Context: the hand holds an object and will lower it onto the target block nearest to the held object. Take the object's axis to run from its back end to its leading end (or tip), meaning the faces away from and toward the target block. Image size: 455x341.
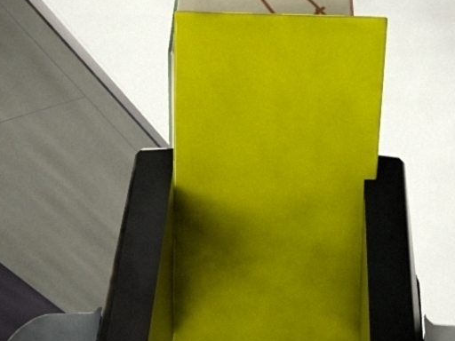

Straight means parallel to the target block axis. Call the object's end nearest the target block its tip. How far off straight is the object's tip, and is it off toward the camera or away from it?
9.8°, away from the camera
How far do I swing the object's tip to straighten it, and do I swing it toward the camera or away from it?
9.8°, toward the camera
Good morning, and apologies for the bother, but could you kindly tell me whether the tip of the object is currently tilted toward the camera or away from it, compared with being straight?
Away
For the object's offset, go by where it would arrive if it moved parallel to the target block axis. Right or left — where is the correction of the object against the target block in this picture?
Left
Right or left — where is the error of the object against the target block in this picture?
Right
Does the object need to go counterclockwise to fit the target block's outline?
No
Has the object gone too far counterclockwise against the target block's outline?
Yes
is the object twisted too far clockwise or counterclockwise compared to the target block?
counterclockwise
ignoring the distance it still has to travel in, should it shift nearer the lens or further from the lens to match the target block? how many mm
further from the lens, 2 mm
